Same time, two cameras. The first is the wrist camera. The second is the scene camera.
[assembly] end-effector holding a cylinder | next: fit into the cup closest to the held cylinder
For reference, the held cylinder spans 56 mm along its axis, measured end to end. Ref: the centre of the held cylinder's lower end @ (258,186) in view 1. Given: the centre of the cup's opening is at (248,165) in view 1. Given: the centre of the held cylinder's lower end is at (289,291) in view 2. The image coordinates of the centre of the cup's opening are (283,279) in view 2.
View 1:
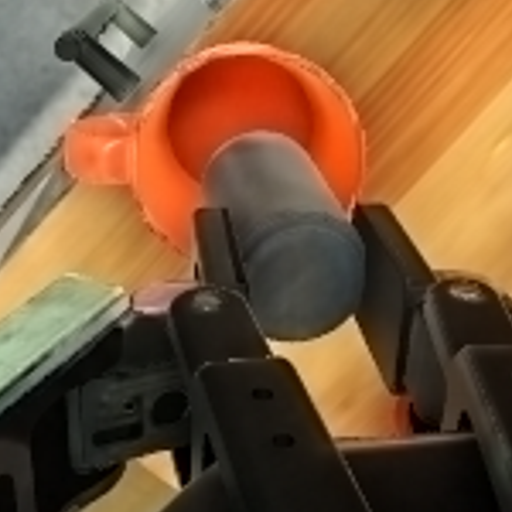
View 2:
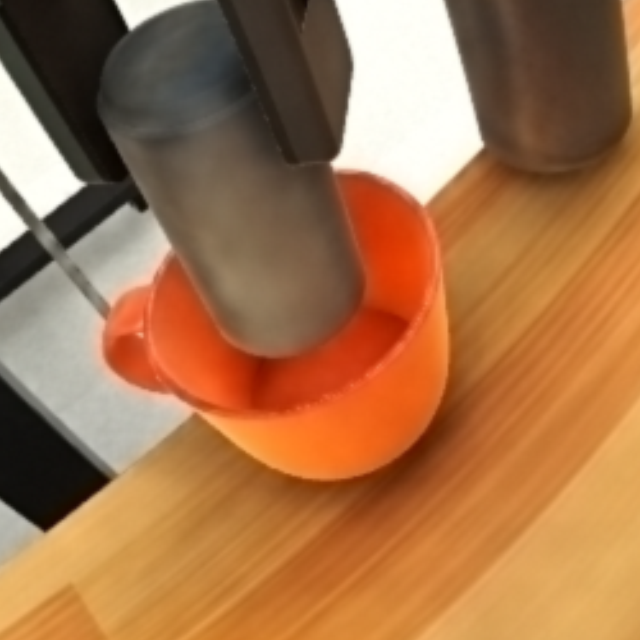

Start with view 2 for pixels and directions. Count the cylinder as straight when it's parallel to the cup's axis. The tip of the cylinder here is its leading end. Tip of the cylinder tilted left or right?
Left
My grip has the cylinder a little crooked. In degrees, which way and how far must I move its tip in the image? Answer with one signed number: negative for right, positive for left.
-3°
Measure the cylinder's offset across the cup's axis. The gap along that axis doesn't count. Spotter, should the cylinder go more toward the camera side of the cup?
No
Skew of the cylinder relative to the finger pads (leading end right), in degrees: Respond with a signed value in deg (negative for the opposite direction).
-1
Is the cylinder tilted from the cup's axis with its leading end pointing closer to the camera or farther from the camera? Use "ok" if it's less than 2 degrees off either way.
farther
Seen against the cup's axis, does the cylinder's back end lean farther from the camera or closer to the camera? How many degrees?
closer, 4 degrees
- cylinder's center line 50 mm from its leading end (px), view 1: (297,275)
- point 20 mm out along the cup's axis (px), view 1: (253,191)
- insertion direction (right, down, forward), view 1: [0.03, -0.26, 0.97]
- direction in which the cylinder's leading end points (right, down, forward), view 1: [-0.05, -0.28, 0.96]
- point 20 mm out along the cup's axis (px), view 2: (244,206)
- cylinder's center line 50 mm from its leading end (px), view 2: (193,75)
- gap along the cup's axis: 2 mm
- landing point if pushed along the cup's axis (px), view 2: (292,298)
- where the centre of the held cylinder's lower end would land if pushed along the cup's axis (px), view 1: (258,183)
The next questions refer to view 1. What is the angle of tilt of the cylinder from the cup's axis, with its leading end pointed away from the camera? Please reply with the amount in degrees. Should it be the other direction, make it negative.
-2
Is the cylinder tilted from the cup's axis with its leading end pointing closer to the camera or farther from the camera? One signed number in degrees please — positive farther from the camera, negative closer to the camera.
-2
